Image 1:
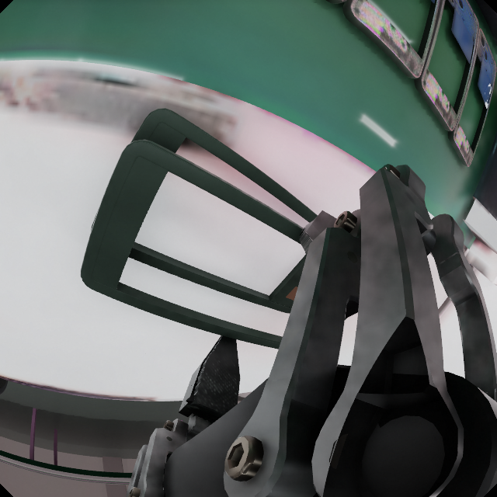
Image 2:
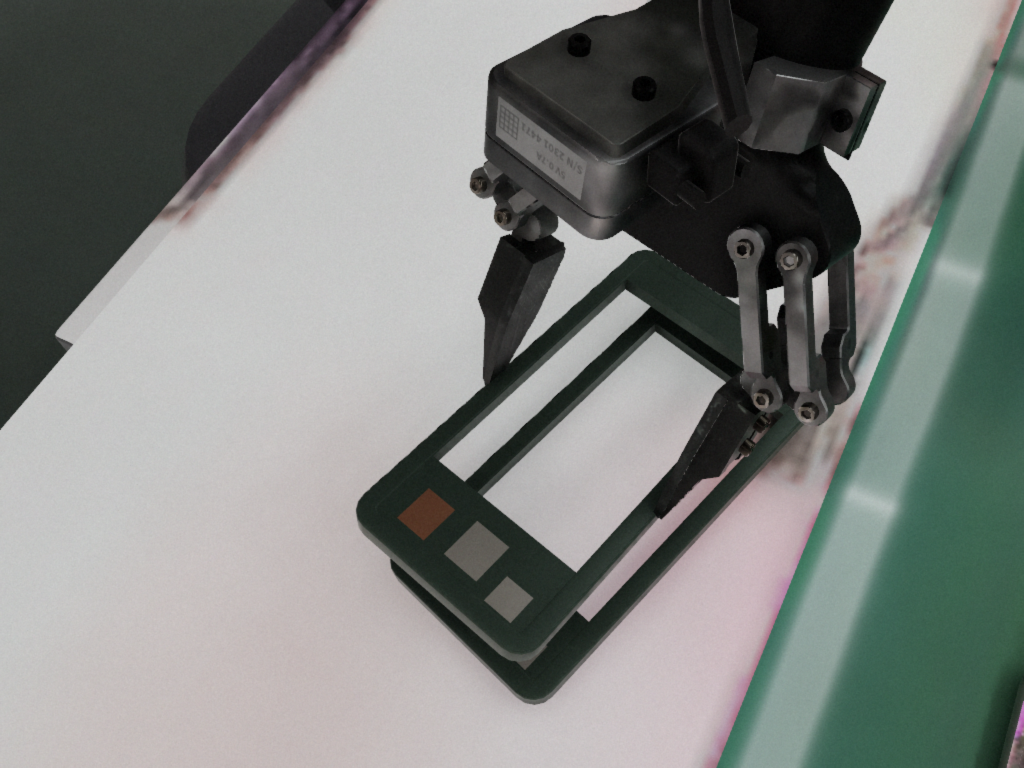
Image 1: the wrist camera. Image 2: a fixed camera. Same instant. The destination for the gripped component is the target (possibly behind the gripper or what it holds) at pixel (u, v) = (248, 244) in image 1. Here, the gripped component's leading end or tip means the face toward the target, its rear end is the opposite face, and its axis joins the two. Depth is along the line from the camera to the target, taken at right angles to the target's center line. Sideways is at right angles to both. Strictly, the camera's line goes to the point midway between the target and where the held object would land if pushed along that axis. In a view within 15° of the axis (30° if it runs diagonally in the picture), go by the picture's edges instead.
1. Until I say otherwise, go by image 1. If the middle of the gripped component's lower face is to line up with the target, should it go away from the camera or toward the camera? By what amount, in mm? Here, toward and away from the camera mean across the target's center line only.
Toward, 6.2 mm
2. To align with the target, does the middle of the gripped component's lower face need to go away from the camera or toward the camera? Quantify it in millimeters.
Toward, 6.2 mm
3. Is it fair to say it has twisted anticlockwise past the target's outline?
Yes
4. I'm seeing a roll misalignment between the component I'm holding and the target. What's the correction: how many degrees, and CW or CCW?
3° CW
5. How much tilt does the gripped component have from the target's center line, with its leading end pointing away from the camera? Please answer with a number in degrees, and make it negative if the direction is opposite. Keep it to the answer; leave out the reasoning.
8
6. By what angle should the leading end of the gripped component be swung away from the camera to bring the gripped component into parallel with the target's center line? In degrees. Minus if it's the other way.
-8
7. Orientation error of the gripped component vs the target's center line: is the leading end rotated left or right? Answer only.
Right
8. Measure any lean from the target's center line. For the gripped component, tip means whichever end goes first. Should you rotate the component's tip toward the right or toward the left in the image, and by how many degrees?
Toward the left, 2°
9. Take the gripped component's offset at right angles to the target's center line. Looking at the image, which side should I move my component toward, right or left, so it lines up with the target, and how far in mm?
Right, 8.4 mm
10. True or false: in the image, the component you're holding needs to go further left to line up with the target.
False
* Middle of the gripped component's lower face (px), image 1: (249, 279)
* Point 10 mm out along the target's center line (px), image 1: (253, 254)
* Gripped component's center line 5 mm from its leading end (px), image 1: (251, 284)
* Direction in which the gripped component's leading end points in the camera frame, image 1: [-0.23, -0.45, 0.86]
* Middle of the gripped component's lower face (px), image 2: (589, 433)
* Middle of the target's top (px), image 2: (612, 472)
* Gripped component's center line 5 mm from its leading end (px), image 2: (591, 425)
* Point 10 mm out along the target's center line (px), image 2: (613, 460)
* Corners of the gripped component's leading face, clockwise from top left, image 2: (346, 519), (640, 253), (800, 358), (521, 673)
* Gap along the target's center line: 19.6 mm
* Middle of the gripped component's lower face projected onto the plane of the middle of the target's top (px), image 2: (589, 457)
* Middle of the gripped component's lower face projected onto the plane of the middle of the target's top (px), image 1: (239, 258)
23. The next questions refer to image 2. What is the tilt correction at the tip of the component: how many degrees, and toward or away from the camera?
4° away from the camera
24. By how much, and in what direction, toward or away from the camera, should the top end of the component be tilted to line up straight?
4° toward the camera
